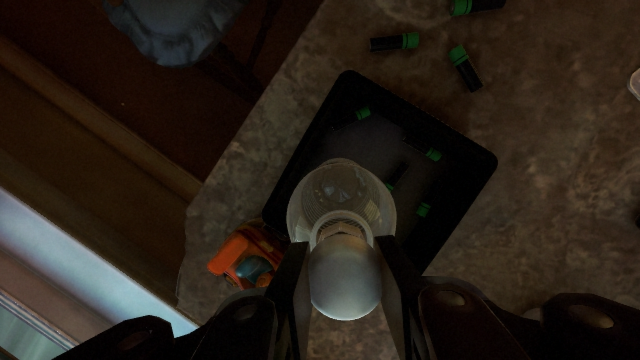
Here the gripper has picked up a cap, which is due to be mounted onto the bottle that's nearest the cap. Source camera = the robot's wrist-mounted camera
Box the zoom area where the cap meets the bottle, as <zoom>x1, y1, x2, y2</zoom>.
<zoom>280, 200, 400, 320</zoom>
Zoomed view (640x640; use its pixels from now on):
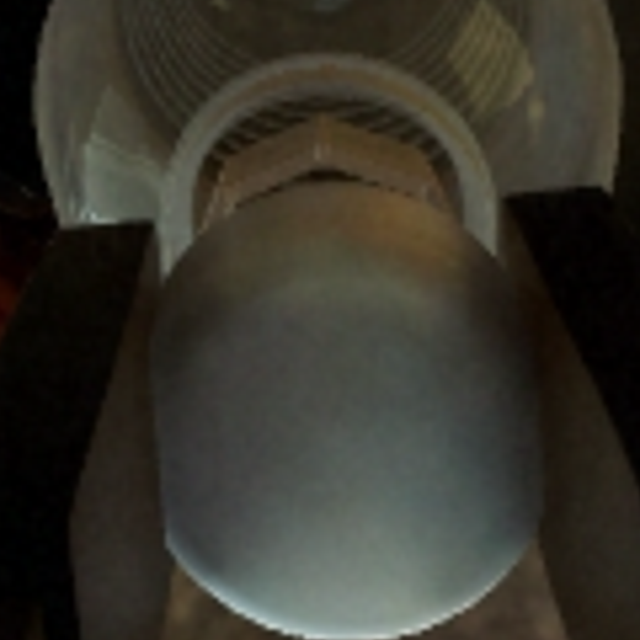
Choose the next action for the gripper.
Shift the cap 3.0 mm toward the camera. Then push it straight on.
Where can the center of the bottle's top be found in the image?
(330, 287)
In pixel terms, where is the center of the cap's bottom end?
(337, 370)
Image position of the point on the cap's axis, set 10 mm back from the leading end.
(343, 446)
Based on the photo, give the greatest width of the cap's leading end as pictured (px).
392 px
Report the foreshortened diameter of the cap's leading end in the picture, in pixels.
370 px
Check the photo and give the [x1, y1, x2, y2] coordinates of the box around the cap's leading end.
[143, 182, 533, 552]
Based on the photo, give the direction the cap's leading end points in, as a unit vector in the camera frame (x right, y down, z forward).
[0.05, -0.11, 0.99]
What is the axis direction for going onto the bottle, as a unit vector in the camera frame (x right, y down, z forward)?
[0.07, -0.12, 0.99]
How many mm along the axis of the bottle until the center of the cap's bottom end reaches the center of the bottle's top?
6.9 mm
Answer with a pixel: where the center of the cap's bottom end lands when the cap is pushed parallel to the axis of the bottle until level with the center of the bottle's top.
(335, 325)
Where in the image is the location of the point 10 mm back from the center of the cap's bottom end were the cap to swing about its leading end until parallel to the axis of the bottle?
(340, 449)
